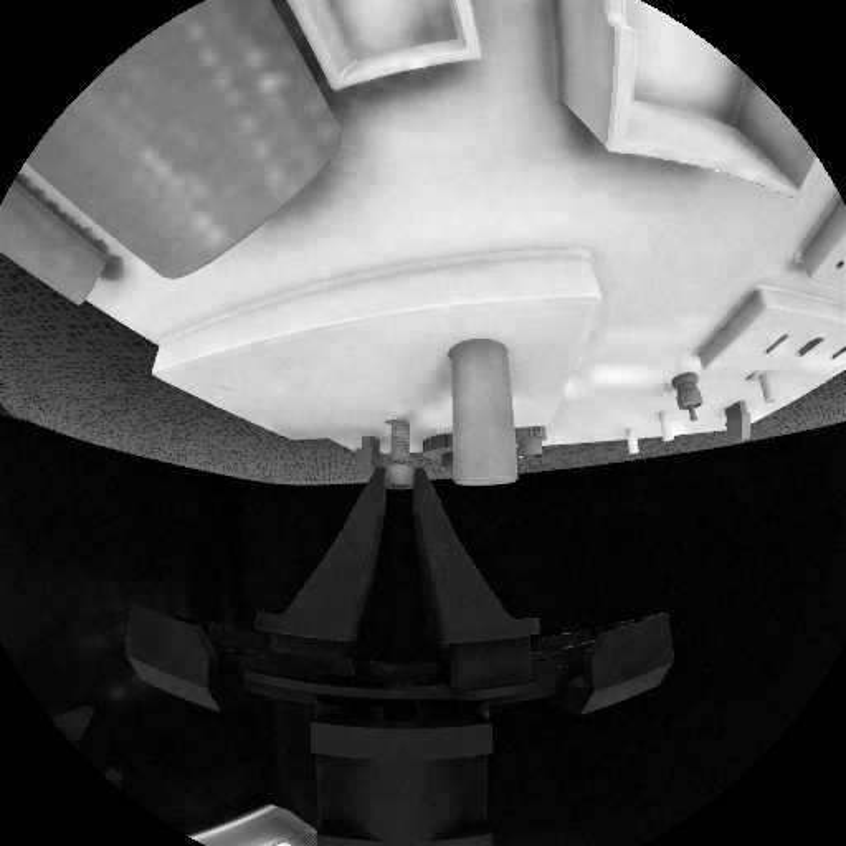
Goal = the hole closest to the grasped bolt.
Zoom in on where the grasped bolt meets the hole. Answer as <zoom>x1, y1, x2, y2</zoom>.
<zoom>290, 380, 460, 550</zoom>
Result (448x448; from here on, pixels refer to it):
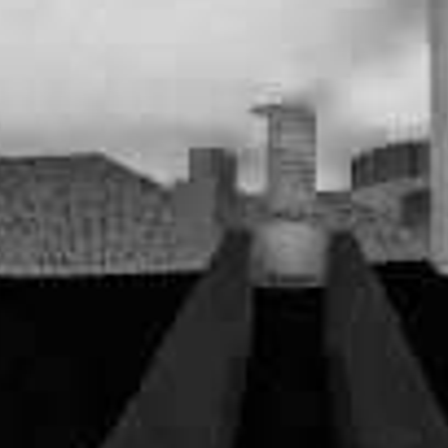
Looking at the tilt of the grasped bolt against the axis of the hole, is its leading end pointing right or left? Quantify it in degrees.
0°
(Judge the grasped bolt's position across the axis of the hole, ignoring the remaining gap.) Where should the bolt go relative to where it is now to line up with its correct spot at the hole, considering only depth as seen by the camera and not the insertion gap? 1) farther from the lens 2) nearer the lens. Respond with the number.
1
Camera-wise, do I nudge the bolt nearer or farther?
farther
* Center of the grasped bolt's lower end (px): (292, 115)
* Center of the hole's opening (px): (276, 112)
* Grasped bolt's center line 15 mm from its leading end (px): (290, 200)
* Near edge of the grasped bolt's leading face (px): (292, 105)
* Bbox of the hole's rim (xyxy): [251, 104, 301, 119]
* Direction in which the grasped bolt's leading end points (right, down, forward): [-0.01, -0.92, 0.40]
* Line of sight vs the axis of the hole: 73°
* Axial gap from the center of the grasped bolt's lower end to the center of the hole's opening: 3 mm
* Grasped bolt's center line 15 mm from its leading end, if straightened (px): (290, 203)
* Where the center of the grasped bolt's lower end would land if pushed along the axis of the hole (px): (292, 96)
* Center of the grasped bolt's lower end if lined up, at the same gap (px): (276, 129)
